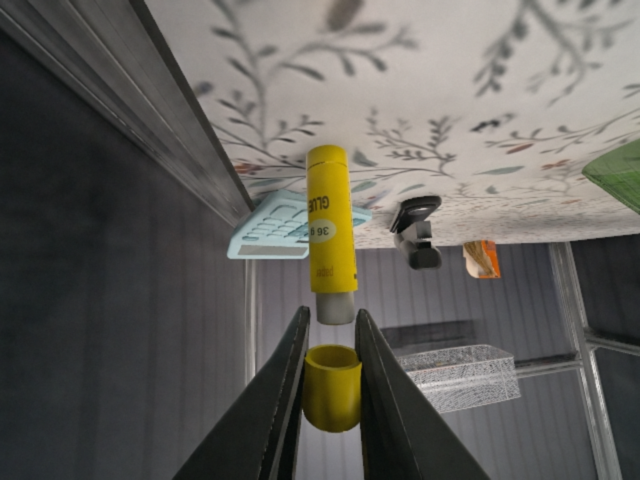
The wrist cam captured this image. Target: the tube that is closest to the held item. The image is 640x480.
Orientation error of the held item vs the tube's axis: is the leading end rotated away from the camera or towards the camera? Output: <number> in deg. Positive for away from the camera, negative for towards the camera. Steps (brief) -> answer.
Leading end at [333, 355]
20 mm back along its center line: [332, 404]
If it were straight, that would be at [335, 405]
The difference has a component of 1.0 px away from the camera
At about 1.51 px/mm, that's 1.0 / 1.51 = 0.7 mm
Its back end leans asin(0.7 / 20) = 2° that way, so its leading end points towards the camera
=> -2
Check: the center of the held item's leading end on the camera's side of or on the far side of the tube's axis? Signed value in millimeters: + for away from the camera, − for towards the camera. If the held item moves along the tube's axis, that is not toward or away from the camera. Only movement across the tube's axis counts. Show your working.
Leading end at [333, 355], tube at [335, 320]
Gap along the axis ≈ 11.8 mm
Pushed straight on, it lands at [331, 327]
Its miss has a component of 6.7 px towards the camera
Scale that way ≈ 0.54 px/mm
Offset = 6.7 / 0.54 = 12.4 mm
=> -12.4
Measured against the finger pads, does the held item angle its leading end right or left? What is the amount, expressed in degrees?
1 deg left
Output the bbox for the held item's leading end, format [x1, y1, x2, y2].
[304, 344, 362, 370]
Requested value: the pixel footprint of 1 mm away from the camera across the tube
0.5
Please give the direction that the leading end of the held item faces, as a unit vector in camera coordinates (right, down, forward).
[0.02, -0.99, 0.11]
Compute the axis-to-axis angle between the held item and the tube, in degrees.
4
